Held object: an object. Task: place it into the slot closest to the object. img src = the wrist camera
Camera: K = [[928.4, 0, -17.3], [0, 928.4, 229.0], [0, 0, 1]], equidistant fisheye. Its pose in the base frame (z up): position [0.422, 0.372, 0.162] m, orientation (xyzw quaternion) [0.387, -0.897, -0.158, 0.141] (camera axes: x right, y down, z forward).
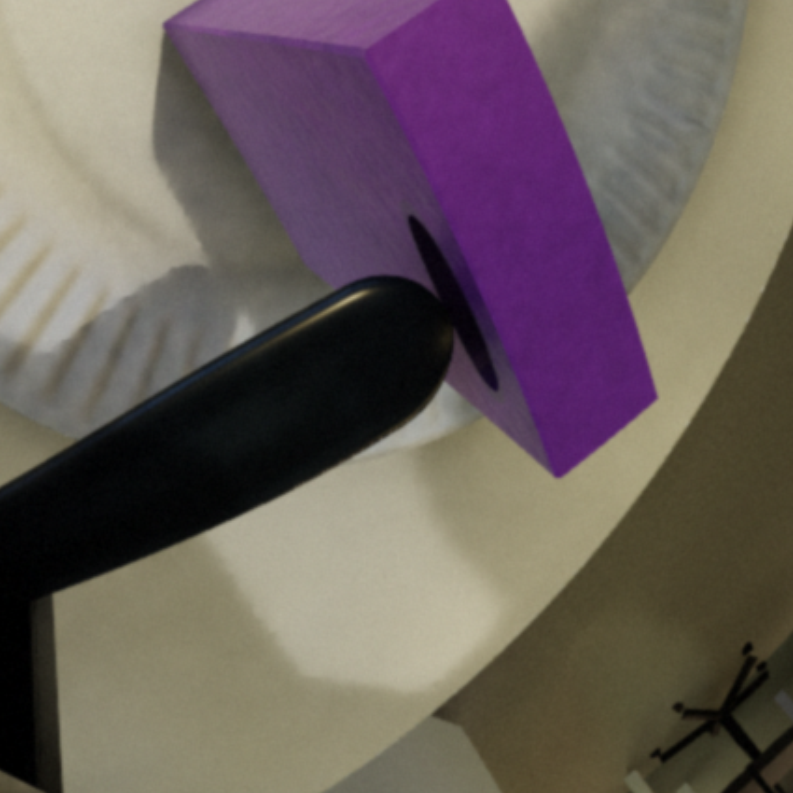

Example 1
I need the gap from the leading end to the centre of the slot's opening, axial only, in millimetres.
0.9 mm
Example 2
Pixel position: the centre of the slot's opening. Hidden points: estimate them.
(456, 307)
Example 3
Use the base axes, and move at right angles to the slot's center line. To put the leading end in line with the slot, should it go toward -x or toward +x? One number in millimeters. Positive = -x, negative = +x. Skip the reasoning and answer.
-1.2
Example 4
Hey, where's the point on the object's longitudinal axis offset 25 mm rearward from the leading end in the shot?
(257, 426)
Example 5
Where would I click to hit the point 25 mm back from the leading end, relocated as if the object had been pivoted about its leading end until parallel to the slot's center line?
(264, 439)
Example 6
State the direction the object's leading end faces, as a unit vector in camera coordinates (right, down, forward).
[0.85, -0.50, -0.16]
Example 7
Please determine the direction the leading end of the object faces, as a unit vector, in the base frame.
[-0.18, -0.98, 0.06]
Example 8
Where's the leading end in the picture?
(446, 314)
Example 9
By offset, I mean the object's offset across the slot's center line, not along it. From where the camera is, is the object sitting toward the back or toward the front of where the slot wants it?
back
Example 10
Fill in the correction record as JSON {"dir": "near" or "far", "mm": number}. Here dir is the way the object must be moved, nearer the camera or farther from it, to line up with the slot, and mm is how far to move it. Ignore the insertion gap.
{"dir": "near", "mm": 1.9}
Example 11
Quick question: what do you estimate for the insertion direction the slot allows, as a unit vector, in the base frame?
[-0.14, -0.99, 0.00]
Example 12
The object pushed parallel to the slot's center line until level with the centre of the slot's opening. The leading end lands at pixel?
(452, 309)
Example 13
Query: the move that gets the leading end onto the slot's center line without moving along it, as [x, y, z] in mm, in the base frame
[1.2, -0.2, 1.4]
